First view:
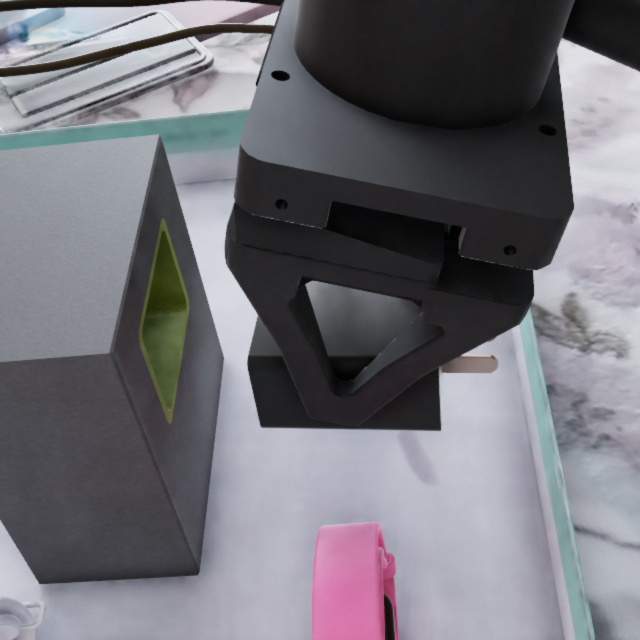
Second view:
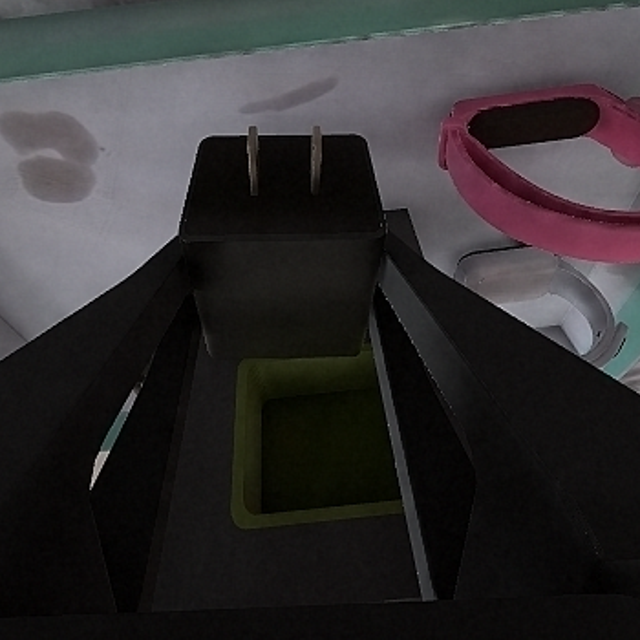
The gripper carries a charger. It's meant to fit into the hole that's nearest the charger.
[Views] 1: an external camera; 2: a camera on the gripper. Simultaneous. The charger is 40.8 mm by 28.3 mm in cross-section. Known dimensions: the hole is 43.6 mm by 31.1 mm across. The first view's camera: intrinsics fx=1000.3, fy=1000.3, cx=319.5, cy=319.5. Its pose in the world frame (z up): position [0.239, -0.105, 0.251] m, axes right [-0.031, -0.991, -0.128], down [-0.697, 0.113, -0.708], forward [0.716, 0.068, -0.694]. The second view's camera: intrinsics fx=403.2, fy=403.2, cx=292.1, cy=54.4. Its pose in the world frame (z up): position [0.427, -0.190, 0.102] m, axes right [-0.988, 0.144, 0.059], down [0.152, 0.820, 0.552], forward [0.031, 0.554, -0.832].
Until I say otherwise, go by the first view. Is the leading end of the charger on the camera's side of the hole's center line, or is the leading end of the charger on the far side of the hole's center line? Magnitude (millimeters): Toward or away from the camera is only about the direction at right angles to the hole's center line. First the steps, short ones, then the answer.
The first view: leading end at (264, 347), hole at (166, 319)
The second view: leading end at (285, 301), hole at (323, 423)
Let g be the gap along the axis, d the offset away from the first view's camera, and s the offset downward in the first view
s ≈ 10.4 mm
In the first view it looks 27.5 mm out along the axis: 0.97 g + 0.25 d = 27.5
In the second view it looks 27.1 mm out along the axis: 0.24 g + 0.75 d + 0.62 s = 27.1
Solving: g = 23.2 mm, d = 20.1 mm
Final answer: Far side, 20.1 mm

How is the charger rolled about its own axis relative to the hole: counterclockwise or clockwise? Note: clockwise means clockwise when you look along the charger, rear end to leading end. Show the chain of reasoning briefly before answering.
Across its leading end, its midline runs from (257, 311) to (271, 381)
Matched to the hole, that would run from (257, 313) to (271, 380)
So it's rolled about 2° clockwise
Final answer: Clockwise

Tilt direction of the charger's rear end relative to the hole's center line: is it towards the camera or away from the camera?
Towards

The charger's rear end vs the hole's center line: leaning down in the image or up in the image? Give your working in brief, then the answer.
Leading end at (264, 347)
50 mm back along its center line: (436, 348)
If it were straight, that would be at (435, 334)
The difference has a component of 14.1 px down in the image
At about 3.5 px/mm, that's 14.1 / 3.5 = 4.0 mm
Its rear end leans asin(4.0 / 50) = 5° that way, so its leading end points up in the image
Final answer: Down

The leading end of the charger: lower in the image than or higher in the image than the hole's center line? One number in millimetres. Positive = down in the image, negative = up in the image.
10.4

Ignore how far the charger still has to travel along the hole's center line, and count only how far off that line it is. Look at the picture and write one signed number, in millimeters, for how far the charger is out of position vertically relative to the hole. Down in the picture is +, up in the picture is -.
+10.4 mm
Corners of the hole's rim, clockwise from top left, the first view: (163, 225), (187, 305), (170, 416), (140, 335)
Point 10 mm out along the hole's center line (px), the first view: (202, 316)
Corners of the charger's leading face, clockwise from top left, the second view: (220, 255), (349, 253), (364, 357), (206, 360)
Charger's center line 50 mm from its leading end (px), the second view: (283, 185)
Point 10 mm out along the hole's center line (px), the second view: (321, 410)
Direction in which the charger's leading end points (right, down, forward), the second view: [0.00, 0.84, 0.54]
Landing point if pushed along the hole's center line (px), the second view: (293, 336)
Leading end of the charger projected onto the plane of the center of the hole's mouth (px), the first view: (186, 354)
